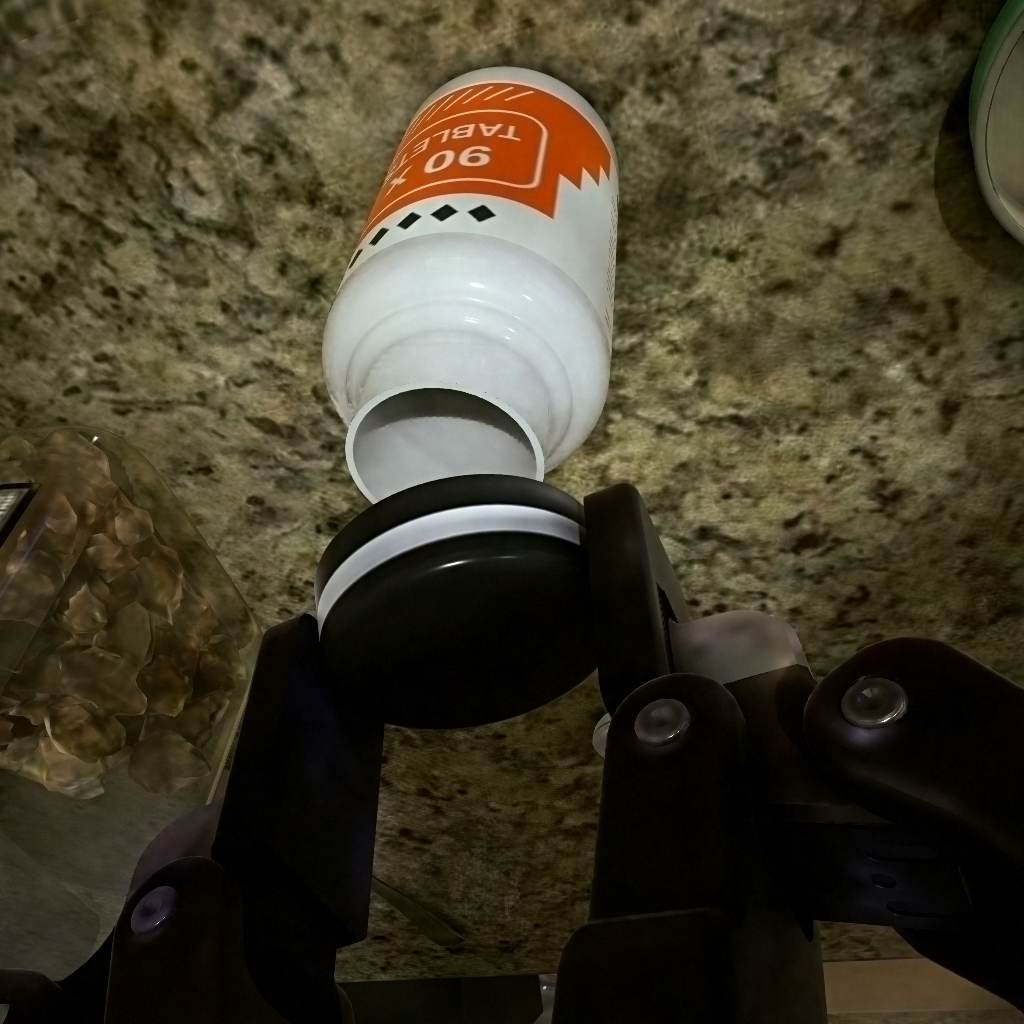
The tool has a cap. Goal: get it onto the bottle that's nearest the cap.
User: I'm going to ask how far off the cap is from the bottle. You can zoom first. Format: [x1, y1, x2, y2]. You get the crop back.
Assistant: [230, 330, 800, 900]
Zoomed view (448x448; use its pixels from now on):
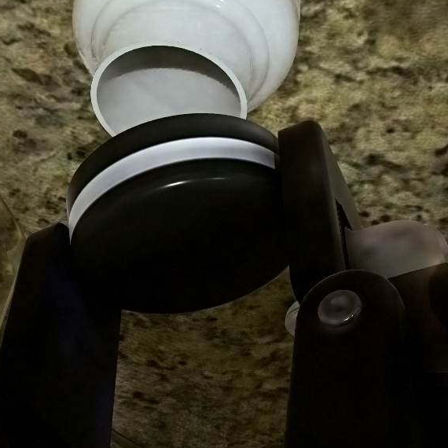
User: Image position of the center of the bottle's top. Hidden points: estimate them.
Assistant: (168,104)
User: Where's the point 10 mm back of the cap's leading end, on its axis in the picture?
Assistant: (190,235)
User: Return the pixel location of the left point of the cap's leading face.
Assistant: (65,195)
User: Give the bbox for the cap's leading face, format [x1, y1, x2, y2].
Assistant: [66, 111, 290, 254]
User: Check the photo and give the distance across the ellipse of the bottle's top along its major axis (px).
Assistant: 159 px
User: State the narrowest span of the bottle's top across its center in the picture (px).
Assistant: 119 px
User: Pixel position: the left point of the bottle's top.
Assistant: (90,88)
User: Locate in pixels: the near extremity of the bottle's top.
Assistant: (180,41)
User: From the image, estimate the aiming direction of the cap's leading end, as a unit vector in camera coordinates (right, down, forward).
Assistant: [-0.20, -0.75, 0.64]
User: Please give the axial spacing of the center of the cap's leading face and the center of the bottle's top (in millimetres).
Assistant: 23.7 mm
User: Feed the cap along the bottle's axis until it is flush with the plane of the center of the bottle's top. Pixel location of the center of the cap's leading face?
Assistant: (196,103)
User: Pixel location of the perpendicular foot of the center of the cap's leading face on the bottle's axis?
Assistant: (149,190)
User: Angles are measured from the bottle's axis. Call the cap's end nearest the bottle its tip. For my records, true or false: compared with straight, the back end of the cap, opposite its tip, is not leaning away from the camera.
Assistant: False
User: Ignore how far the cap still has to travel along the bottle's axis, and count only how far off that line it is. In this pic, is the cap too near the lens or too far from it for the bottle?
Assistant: Too near
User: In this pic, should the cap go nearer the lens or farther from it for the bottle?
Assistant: Farther
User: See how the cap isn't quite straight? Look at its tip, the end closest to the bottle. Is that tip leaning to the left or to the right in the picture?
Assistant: Left
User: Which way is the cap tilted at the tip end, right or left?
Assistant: Left
